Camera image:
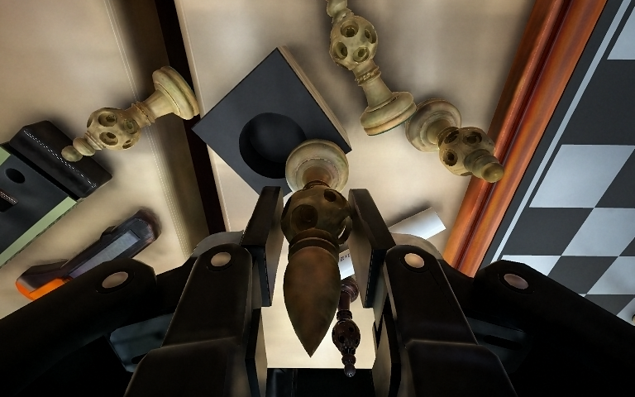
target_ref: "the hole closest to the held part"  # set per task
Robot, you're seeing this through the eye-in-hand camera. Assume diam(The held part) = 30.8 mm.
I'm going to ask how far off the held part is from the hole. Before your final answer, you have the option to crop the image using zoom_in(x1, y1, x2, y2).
zoom_in(130, 57, 470, 397)
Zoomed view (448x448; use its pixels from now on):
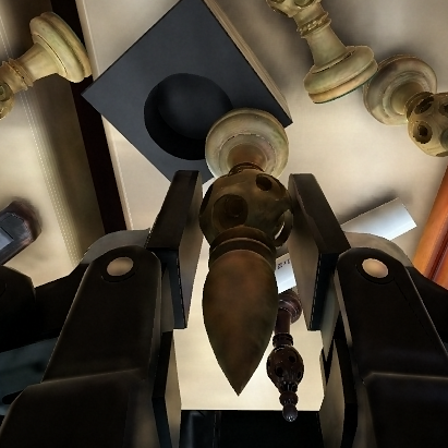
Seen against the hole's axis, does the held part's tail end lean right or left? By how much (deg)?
0 degrees
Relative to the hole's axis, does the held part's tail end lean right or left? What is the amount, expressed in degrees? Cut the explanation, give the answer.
0 degrees
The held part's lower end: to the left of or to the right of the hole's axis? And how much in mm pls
Right, 22.5 mm
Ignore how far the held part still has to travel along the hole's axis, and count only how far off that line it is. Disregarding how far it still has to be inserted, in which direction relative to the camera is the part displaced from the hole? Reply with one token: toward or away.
away
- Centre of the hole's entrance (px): x=189, y=119
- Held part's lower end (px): x=246, y=145
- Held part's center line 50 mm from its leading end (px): x=246, y=229
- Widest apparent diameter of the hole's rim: 93 px
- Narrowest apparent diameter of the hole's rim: 84 px
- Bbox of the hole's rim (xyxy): [144, 73, 235, 160]
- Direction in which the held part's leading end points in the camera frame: [0.00, -0.53, 0.85]
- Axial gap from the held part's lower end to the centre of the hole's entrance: 1.2 mm
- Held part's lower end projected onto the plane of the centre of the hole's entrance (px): x=246, y=144
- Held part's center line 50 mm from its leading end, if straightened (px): x=245, y=229
